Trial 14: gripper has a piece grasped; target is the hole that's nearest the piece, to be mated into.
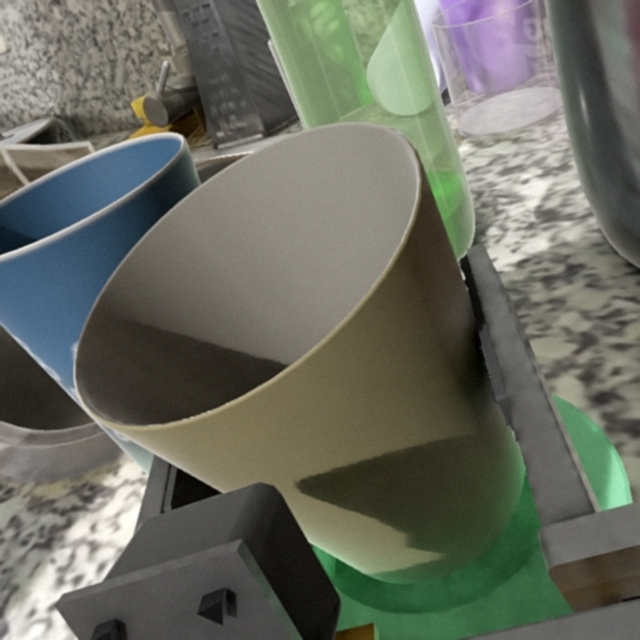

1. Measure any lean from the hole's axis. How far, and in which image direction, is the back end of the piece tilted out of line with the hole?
11° to the left
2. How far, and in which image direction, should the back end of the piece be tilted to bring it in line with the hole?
11° to the right
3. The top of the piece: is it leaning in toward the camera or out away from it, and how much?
In toward the camera, 7 degrees
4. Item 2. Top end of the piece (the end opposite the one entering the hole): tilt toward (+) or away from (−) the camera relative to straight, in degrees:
7°
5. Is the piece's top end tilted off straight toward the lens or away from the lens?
Toward the lens, 7 degrees.
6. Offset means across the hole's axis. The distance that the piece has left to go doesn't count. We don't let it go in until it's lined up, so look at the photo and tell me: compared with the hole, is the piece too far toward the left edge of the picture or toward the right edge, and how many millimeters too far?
Toward the right edge, 1.1 mm
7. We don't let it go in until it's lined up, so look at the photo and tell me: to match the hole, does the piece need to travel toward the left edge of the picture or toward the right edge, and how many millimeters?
Toward the left edge, 1.1 mm
